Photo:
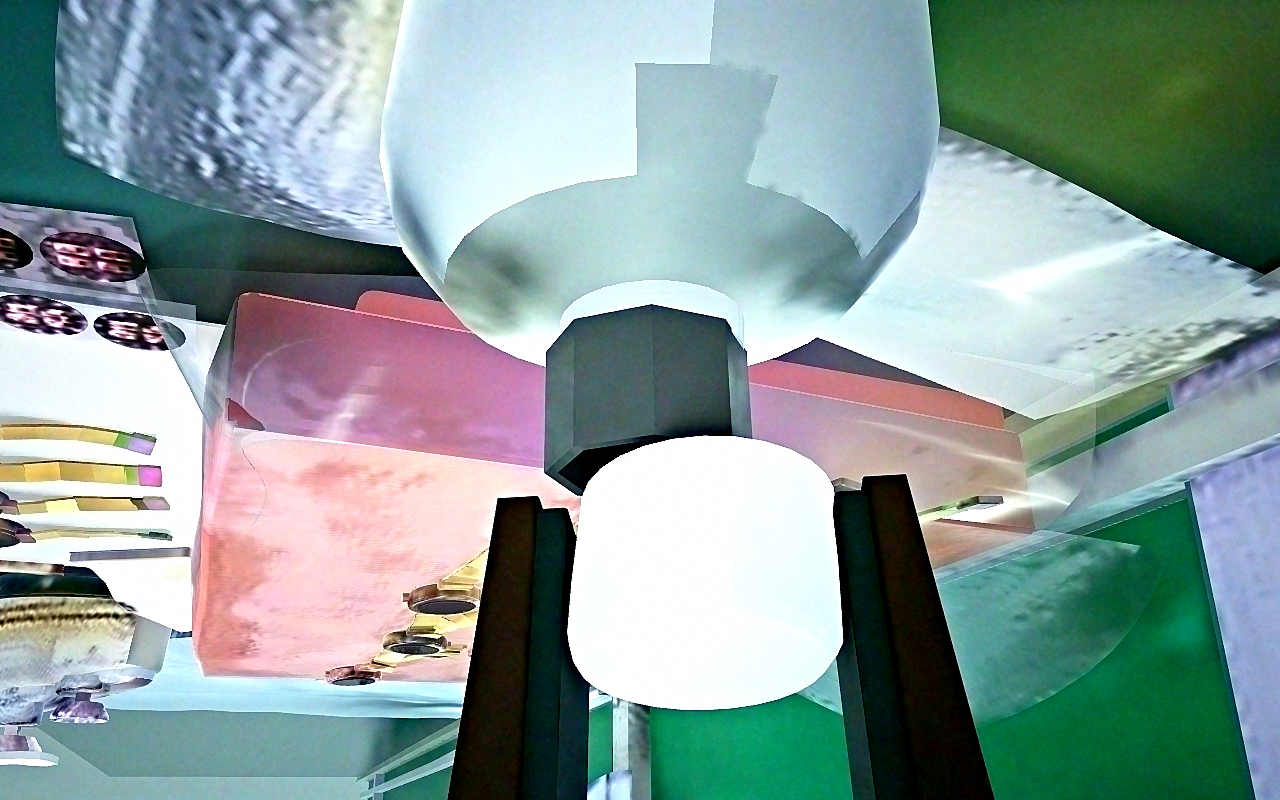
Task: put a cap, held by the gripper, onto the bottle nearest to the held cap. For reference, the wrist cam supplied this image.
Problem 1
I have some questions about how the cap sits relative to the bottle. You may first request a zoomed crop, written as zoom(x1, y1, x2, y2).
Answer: zoom(420, 240, 910, 730)
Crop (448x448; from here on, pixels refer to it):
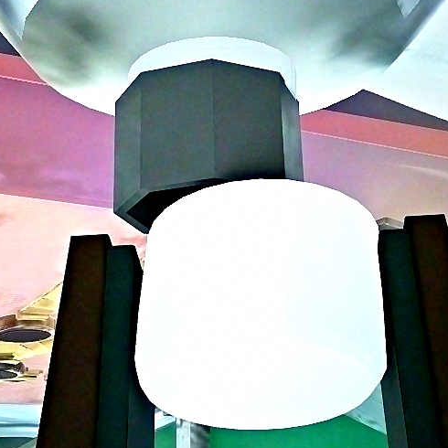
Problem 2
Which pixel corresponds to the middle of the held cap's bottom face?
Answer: (262, 243)
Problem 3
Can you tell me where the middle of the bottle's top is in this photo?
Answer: (211, 212)
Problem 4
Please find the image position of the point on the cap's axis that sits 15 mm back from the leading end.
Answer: (267, 359)
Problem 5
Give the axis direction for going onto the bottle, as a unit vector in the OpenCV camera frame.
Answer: [-0.02, -0.92, 0.39]
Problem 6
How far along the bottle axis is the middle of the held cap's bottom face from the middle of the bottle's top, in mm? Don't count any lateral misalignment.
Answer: 4.1 mm
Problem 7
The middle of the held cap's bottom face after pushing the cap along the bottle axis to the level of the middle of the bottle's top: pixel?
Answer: (261, 211)
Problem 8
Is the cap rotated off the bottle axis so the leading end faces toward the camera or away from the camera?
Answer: Away
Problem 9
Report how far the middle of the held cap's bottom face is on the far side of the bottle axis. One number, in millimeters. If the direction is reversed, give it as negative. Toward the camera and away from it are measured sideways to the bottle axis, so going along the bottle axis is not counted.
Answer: +0.5
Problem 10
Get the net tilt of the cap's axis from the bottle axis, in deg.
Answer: 14 degrees
